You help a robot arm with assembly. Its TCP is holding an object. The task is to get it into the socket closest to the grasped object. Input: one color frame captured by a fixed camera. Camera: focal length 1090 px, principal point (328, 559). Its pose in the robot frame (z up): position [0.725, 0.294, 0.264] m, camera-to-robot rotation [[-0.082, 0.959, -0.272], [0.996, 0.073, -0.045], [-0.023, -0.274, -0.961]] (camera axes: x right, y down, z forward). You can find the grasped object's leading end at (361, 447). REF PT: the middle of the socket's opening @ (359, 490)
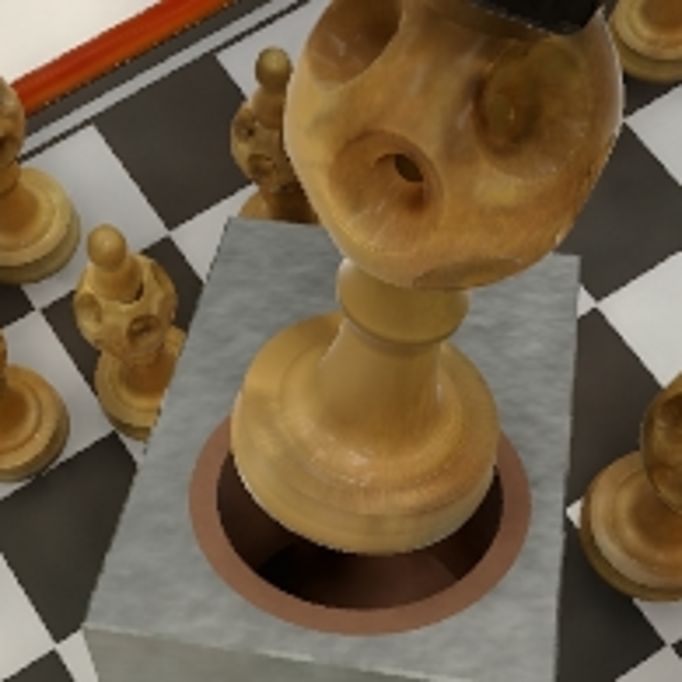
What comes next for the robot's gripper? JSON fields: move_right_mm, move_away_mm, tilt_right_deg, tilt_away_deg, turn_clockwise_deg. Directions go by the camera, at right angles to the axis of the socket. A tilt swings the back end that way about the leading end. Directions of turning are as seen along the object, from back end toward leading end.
{"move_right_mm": 0.0, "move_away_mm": 0.3, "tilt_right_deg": -8, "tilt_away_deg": 4, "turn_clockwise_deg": 0}
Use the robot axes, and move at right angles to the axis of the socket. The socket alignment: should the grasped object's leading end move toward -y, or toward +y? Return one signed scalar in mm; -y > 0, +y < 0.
0.0
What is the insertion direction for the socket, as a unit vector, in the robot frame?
[0.34, 0.00, -0.94]
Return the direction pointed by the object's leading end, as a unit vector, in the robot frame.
[0.28, -0.14, -0.95]
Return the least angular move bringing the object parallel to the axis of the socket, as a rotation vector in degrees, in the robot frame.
[7, -3, 3]
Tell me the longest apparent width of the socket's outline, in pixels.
286 px
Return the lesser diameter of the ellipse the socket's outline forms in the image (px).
222 px
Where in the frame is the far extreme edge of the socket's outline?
(364, 387)
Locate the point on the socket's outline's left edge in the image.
(217, 484)
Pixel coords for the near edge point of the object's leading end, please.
(355, 558)
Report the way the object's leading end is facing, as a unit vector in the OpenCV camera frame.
[-0.14, 0.52, 0.84]
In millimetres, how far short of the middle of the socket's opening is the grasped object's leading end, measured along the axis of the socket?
9.5 mm
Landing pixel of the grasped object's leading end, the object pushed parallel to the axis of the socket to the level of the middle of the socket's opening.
(359, 491)
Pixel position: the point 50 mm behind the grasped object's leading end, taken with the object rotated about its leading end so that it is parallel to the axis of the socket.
(376, 110)
